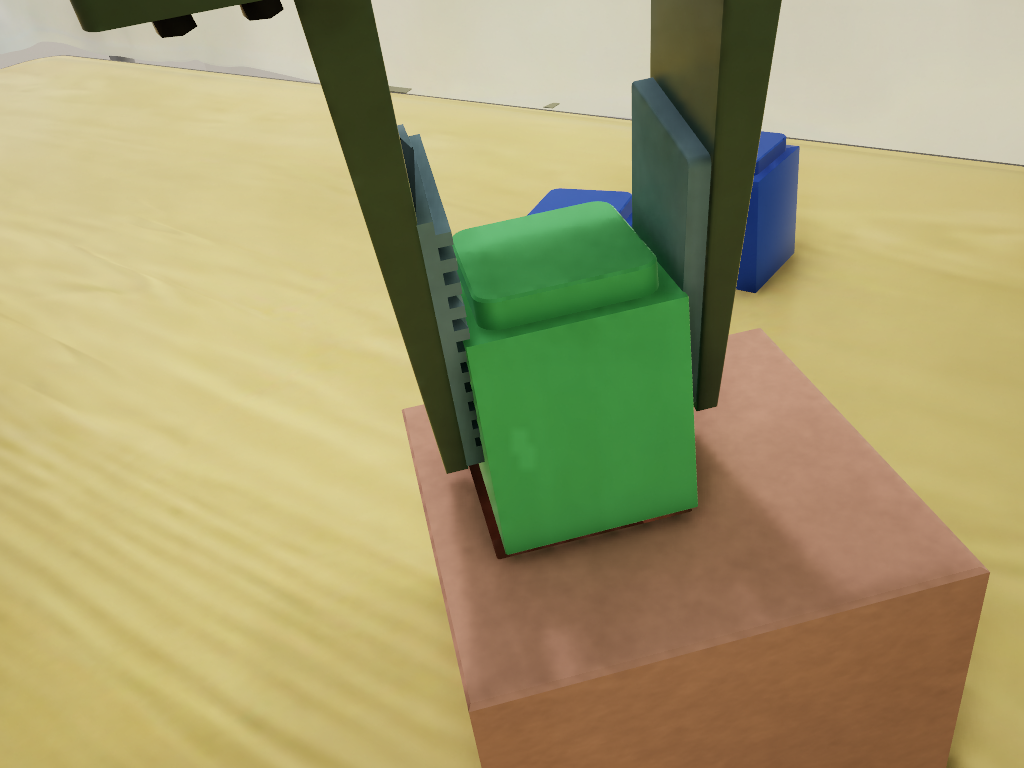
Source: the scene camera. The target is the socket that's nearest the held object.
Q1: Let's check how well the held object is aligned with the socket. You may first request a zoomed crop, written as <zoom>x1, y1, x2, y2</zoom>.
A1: <zoom>370, 150, 870, 650</zoom>
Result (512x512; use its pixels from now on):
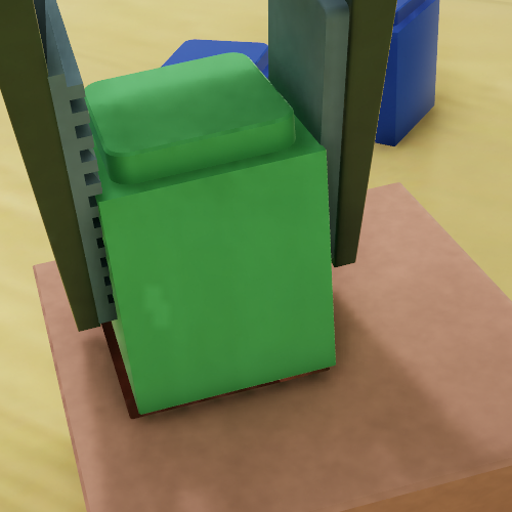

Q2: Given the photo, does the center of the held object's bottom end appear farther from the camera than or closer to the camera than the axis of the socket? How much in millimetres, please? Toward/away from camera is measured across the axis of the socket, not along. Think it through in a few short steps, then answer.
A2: Leading end at (212, 330), socket at (203, 331)
Gap along the axis ≈ 0.8 mm
Pushed straight in, it lands at (212, 334)
Its miss has a component of 3.2 px closer to the camera
Scale that way ≈ 3.73 px/mm
Offset = 3.2 / 3.73 = 0.9 mm
So: closer, 0.9 mm

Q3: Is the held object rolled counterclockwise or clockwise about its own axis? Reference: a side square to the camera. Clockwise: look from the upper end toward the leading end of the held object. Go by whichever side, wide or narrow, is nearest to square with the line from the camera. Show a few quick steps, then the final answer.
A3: Across its leading end, its midline runs from (120, 353) to (302, 308)
Square to the camera, that would run from (119, 342) to (306, 318)
So it's rolled about 11° counterclockwise
So: counterclockwise

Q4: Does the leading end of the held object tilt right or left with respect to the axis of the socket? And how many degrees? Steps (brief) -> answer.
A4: Leading end at (212, 330)
30 mm back along its center line: (192, 177)
If it were straight, that would be at (196, 178)
The difference has a component of 4.0 px left
At about 6.55 px/mm, that's 4.0 / 6.55 = 0.6 mm
Its upper end leans asin(0.6 / 30) = 1° that way, so its leading end points right
So: right, 1 degree

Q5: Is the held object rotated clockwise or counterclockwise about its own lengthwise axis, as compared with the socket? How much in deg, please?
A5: clockwise, 1 degree

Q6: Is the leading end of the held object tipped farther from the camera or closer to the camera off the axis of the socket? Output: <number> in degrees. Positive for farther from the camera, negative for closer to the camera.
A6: -1

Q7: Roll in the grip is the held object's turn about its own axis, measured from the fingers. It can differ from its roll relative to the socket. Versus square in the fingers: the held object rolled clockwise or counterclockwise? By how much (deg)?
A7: 0 degrees

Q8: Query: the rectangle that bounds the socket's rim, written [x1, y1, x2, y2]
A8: [93, 259, 330, 419]

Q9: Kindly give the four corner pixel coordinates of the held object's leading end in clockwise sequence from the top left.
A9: (104, 300), (272, 259), (336, 366), (139, 416)

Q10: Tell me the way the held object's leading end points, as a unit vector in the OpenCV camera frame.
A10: [0.14, 0.83, 0.54]

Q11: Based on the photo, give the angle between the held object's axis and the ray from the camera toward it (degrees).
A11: 52 degrees

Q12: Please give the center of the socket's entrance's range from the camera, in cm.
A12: 16.4 cm

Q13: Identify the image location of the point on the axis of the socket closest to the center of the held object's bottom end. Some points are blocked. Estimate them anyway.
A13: (203, 328)
